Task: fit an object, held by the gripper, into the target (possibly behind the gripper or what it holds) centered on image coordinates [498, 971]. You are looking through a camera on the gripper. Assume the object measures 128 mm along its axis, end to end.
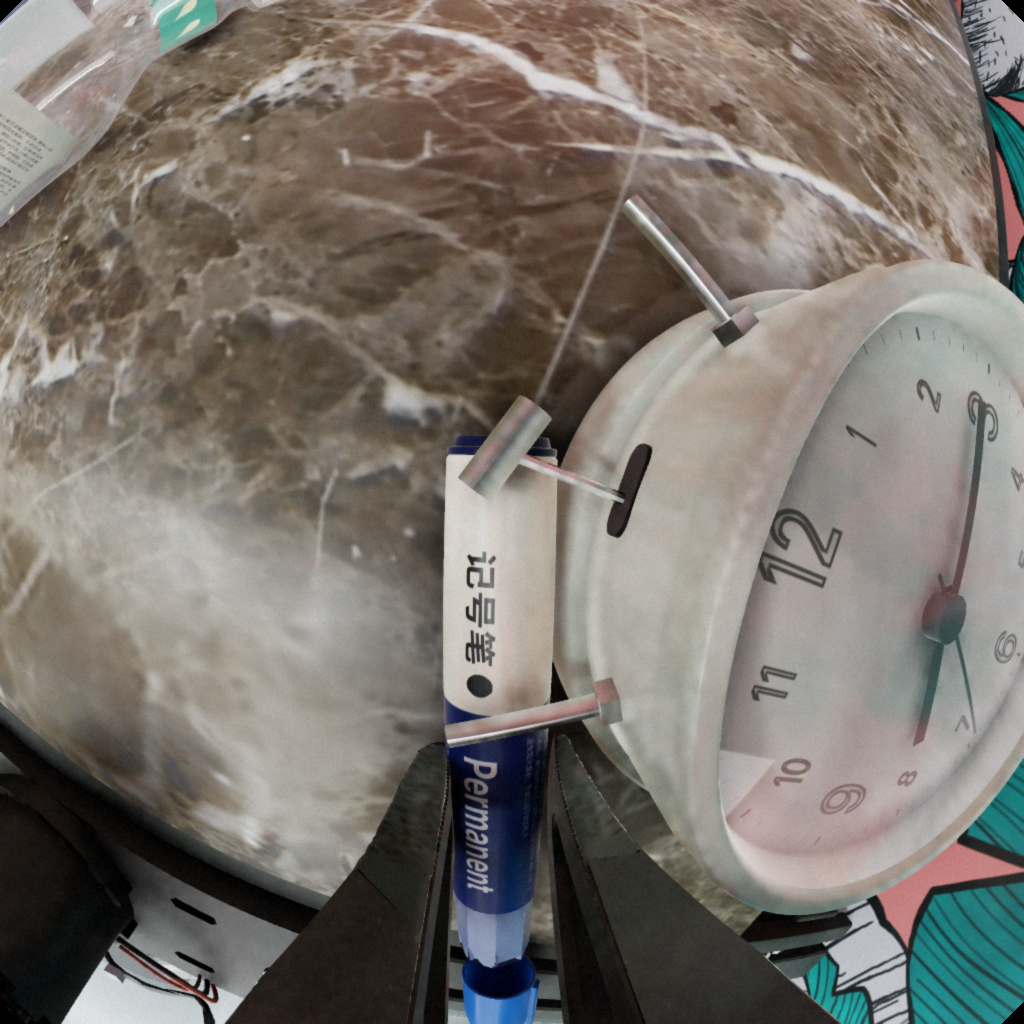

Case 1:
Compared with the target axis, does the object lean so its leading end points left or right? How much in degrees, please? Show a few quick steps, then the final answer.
Leading end at [494, 942]
50 mm back along its center line: [495, 821]
If it were straight, that would be at [498, 812]
The difference has a component of 2.6 px left
At about 4.7 px/mm, that's 2.6 / 4.7 = 0.6 mm
Its back end leans asin(0.6 / 50) = 1° that way, so its leading end points right
So: Right, 1°
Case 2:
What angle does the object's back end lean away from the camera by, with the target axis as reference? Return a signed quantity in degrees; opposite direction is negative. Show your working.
Leading end at [494, 942]
50 mm back along its center line: [495, 821]
If it were straight, that would be at [498, 812]
The difference has a component of 8.0 px towards the camera
At about 2.79 px/mm, that's 8.0 / 2.79 = 2.9 mm
Its back end leans asin(2.9 / 50) = 3° that way, so its leading end points away from the camera
So: -3
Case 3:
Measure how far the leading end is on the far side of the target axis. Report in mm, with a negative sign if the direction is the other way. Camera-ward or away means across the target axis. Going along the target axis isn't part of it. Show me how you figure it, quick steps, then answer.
Leading end at [494, 942], target at [498, 971]
Gap along the axis ≈ 14.2 mm
Pushed straight in, it lands at [493, 967]
Its miss has a component of 4.1 px away from the camera
Scale that way ≈ 2.57 px/mm
Offset = 4.1 / 2.57 = 1.6 mm
So: 1.6
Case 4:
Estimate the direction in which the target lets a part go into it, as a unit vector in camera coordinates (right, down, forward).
[-0.04, 1.00, 0.06]
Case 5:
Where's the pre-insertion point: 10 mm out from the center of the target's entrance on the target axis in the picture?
[499, 954]
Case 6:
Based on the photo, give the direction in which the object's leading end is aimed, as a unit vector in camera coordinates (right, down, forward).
[-0.03, 0.99, 0.12]
